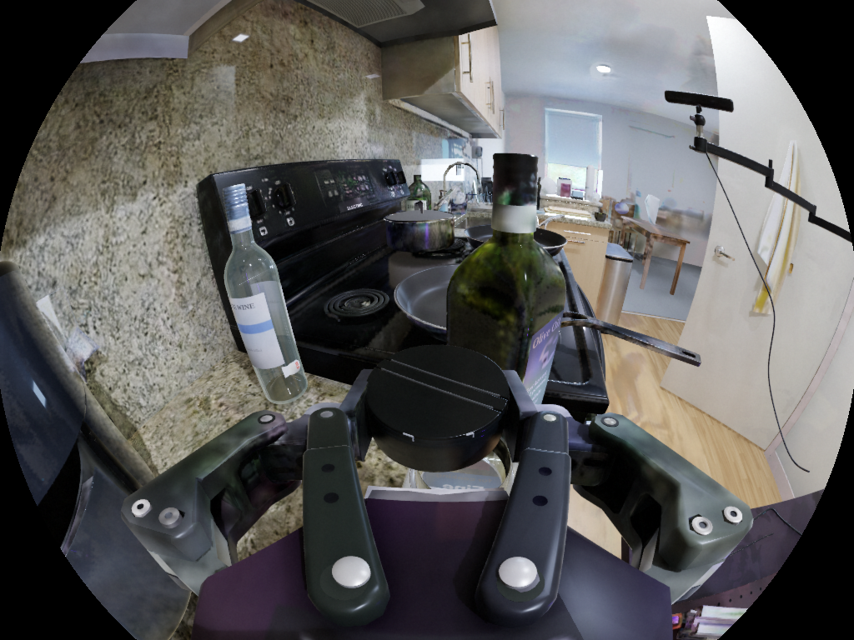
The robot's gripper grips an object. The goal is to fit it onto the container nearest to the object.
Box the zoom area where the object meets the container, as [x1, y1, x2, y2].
[280, 310, 590, 620]
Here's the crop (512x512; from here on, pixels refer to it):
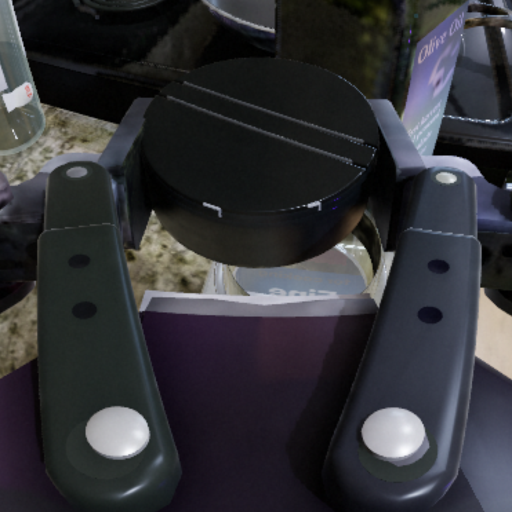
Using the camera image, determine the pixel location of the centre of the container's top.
[303, 245]
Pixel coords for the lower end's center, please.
[259, 179]
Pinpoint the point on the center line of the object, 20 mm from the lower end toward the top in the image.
[259, 119]
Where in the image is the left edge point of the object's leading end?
[152, 171]
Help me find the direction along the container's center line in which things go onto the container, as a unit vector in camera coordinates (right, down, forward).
[0.03, 0.88, 0.48]
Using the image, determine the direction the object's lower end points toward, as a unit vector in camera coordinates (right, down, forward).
[0.02, 0.89, 0.46]
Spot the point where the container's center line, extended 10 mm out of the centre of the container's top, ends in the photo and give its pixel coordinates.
[305, 227]
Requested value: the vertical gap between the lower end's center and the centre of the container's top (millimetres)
36 mm
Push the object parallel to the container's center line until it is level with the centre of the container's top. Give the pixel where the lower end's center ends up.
[260, 255]
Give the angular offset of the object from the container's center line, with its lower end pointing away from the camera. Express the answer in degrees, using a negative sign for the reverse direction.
-1.4
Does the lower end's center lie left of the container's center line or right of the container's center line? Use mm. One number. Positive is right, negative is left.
-13
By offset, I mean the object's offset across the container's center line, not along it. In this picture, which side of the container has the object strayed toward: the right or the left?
It has strayed toward the left.
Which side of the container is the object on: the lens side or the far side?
the lens side
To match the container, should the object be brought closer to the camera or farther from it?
Farther
